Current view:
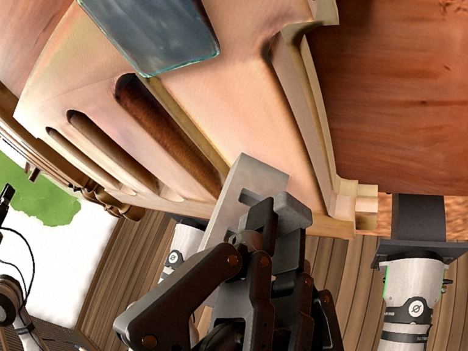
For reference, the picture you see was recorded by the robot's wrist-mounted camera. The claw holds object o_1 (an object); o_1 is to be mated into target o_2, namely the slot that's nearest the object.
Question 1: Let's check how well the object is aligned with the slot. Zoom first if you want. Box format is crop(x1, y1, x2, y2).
crop(180, 170, 330, 320)
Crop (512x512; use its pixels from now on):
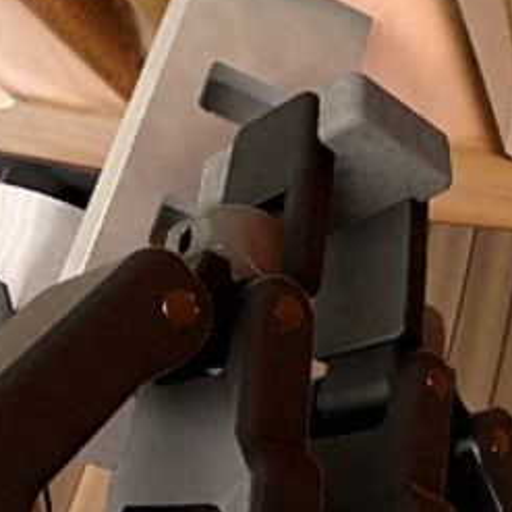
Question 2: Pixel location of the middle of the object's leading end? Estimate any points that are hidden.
(248, 215)
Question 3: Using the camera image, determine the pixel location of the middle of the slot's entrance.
(213, 241)
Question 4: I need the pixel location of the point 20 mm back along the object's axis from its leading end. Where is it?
(319, 177)
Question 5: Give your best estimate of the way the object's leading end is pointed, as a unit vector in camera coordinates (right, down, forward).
[-0.61, 0.50, 0.61]
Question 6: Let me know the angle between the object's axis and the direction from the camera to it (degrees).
49
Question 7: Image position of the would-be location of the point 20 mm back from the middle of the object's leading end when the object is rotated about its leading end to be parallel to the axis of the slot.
(288, 198)
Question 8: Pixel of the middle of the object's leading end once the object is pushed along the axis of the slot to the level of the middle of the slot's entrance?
(208, 231)
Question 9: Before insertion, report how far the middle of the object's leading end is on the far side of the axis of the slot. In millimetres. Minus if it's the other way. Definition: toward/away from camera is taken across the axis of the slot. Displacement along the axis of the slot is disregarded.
0
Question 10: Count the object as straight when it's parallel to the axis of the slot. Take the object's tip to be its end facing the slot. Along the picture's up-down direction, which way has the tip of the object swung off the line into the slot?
Downward
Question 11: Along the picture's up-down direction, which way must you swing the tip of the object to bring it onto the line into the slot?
Upward
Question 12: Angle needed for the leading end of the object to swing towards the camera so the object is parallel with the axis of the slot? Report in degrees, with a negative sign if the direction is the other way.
-25
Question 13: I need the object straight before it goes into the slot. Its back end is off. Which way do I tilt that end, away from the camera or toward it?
Toward the camera.
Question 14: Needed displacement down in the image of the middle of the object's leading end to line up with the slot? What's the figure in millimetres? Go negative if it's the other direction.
3
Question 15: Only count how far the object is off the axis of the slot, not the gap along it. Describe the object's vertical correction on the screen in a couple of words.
Move it down
